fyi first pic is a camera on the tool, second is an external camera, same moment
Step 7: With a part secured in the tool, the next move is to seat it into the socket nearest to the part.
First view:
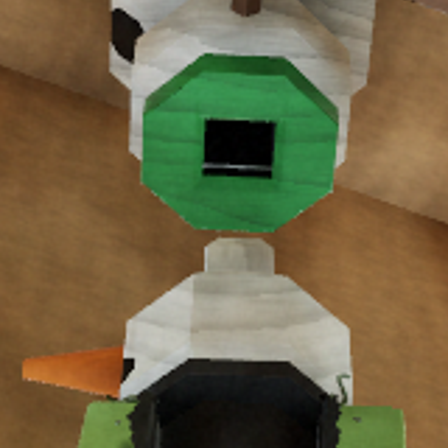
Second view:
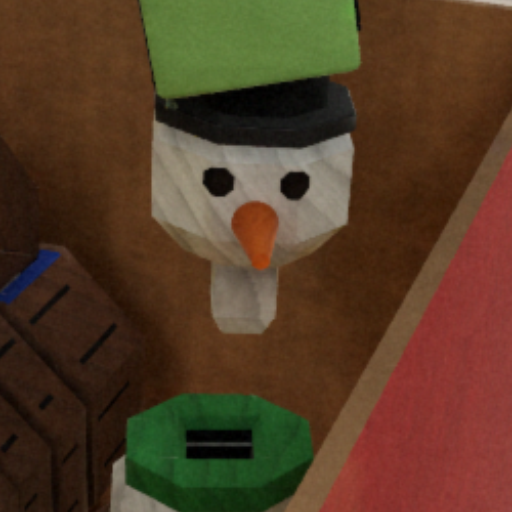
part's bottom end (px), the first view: (239, 255)
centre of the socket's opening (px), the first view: (238, 154)
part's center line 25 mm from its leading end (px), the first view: (235, 413)
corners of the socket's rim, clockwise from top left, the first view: (200, 119), (281, 123), (276, 189), (197, 185)
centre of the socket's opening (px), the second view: (219, 437)
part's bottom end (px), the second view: (241, 325)
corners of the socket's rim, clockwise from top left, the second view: (181, 418), (256, 418), (259, 456), (181, 456)
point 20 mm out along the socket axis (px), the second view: (222, 304)
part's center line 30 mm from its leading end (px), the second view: (254, 105)
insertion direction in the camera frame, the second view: [-0.08, 0.87, 0.48]
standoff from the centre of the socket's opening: 16.8 mm
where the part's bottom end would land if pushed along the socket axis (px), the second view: (238, 436)
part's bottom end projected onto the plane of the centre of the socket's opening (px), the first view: (240, 170)
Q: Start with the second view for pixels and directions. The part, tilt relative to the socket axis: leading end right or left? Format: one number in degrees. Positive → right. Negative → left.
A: -2
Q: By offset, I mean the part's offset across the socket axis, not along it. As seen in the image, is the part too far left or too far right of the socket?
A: Too far right
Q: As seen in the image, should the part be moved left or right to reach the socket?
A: Left
